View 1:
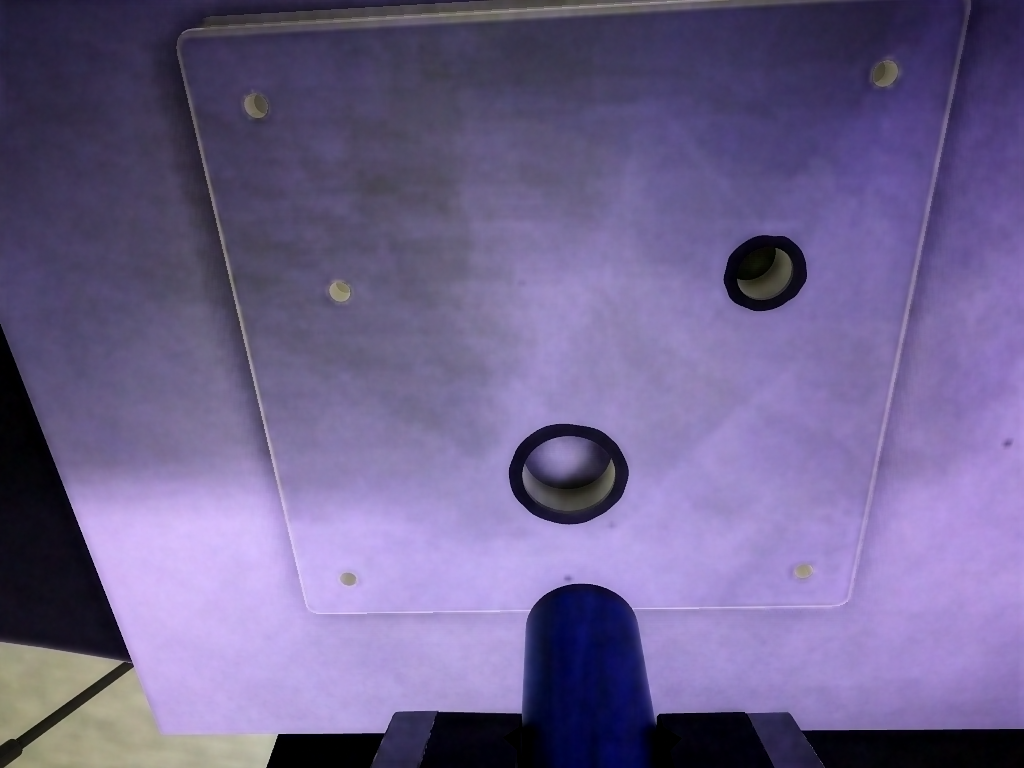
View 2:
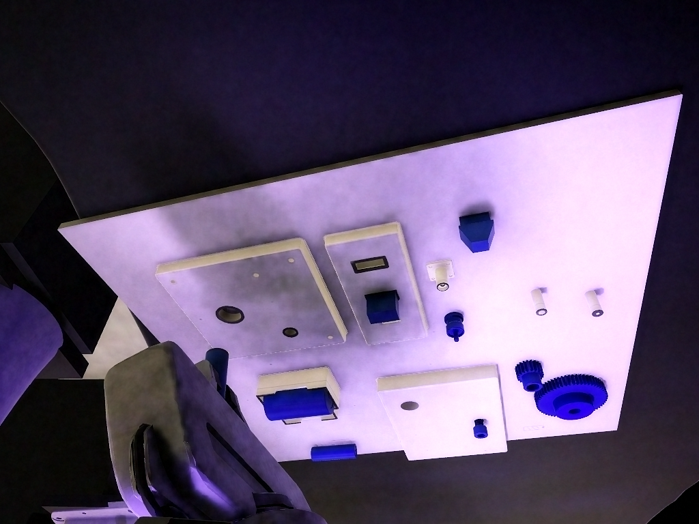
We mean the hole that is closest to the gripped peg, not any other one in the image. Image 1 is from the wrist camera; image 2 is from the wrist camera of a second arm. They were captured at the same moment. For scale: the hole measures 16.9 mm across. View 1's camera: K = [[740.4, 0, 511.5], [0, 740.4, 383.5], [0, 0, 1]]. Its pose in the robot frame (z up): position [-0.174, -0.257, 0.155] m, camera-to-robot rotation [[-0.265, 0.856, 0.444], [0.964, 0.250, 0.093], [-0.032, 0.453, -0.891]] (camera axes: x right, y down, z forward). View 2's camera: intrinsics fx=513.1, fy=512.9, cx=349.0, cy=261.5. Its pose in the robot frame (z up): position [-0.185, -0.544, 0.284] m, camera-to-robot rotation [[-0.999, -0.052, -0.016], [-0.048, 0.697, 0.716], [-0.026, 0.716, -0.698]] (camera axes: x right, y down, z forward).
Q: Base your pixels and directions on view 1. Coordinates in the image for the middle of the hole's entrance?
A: [568, 476]
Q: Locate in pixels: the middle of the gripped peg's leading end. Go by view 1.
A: [581, 629]
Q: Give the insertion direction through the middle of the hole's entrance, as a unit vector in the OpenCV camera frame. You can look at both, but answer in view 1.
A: [0.03, -0.45, 0.89]
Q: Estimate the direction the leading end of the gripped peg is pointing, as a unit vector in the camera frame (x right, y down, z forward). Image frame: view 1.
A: [0.05, -0.33, 0.94]
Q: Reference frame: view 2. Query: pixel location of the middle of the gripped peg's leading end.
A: [217, 354]
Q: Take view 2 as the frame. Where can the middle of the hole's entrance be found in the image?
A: [229, 315]
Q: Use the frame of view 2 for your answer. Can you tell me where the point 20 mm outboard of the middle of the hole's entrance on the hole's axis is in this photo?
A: [224, 336]
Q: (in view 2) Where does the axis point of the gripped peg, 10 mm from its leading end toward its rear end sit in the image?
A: [216, 365]
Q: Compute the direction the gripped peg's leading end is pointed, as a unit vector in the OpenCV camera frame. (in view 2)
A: [-0.09, -0.68, 0.73]
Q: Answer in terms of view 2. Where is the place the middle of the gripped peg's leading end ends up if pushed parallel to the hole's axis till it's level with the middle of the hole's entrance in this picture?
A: [226, 316]
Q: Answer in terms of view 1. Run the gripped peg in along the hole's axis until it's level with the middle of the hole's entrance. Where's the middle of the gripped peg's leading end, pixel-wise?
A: [572, 489]
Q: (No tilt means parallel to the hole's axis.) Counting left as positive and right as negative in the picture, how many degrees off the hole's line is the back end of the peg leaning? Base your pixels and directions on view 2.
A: -6°
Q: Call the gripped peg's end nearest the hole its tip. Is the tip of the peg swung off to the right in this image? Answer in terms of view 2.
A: No.
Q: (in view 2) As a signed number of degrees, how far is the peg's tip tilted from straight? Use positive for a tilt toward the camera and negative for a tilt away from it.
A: -5°
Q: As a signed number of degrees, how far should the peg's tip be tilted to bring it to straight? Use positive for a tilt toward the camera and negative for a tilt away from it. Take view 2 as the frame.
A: +5°
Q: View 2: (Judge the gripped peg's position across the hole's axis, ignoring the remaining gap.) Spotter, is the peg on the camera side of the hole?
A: No
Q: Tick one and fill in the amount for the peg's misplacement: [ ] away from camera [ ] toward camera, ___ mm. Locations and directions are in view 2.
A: Away from camera, 2.1 mm
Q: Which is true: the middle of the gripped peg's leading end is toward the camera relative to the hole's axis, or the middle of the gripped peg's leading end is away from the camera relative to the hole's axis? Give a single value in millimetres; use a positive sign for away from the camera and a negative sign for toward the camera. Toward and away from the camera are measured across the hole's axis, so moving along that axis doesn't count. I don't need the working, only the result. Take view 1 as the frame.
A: 3.0
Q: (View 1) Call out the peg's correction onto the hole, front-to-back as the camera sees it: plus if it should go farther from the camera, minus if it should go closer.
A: -3.0 mm
